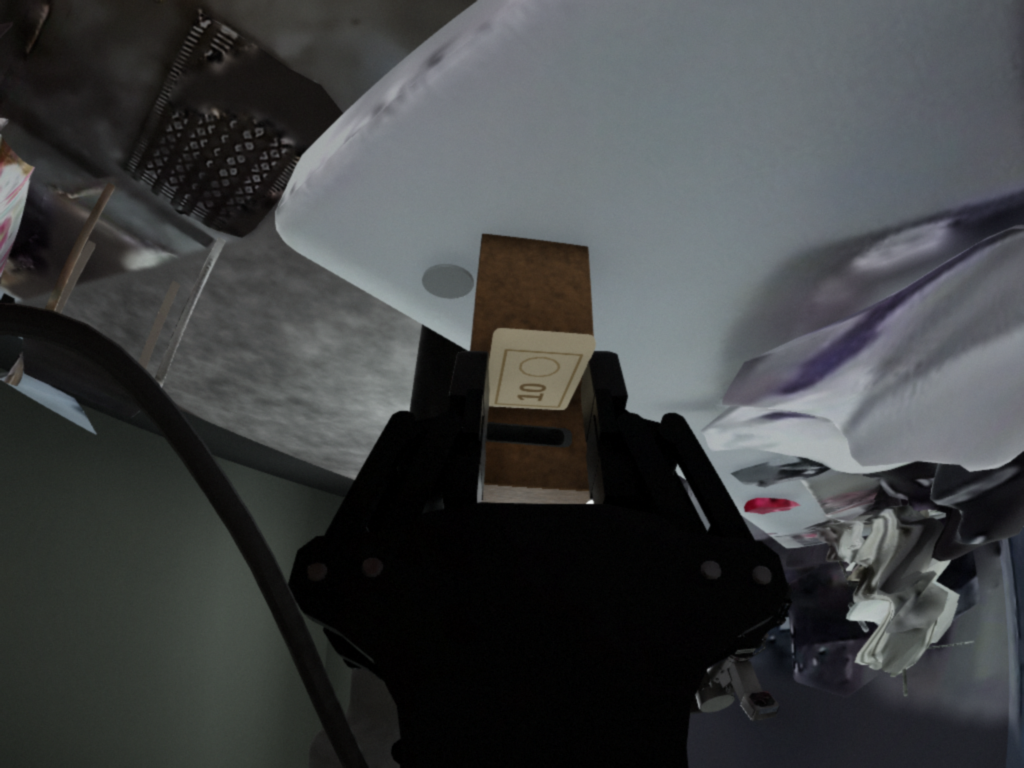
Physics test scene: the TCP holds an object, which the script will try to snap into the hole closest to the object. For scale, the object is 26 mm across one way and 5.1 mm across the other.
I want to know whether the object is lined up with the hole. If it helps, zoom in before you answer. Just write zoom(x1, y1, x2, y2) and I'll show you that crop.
zoom(440, 310, 600, 470)
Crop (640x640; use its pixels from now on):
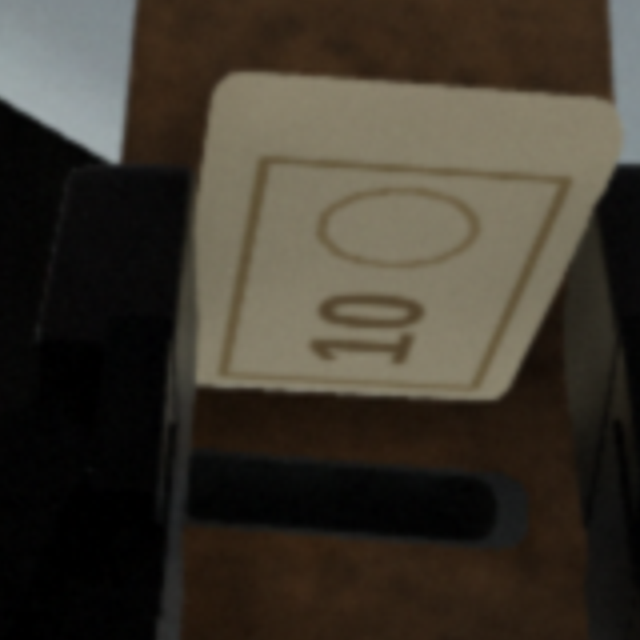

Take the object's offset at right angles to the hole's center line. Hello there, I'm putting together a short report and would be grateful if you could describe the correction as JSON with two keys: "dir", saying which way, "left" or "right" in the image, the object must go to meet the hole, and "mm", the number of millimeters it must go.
{"dir": "right", "mm": 3.2}

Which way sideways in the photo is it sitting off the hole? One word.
left

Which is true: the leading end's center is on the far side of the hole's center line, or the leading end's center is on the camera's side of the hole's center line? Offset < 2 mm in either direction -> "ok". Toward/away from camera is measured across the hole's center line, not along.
far side

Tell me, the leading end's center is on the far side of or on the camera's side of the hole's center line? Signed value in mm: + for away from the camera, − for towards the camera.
5.3

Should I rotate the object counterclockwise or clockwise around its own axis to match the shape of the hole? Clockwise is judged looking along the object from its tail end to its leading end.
clockwise

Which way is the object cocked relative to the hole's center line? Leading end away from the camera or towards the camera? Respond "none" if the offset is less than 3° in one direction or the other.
none

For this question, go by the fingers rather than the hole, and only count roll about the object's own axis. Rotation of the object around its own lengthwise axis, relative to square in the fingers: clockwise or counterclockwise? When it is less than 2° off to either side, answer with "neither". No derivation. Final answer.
neither

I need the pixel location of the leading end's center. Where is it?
(342, 372)

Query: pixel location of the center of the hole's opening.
(337, 498)

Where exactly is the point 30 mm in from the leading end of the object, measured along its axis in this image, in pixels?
(404, 172)

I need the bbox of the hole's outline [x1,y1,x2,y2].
[173, 455, 497, 541]

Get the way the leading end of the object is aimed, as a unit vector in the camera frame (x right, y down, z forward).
[-0.11, 0.46, 0.88]

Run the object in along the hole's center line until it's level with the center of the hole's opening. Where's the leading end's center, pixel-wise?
(321, 429)

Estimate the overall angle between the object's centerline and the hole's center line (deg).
1°
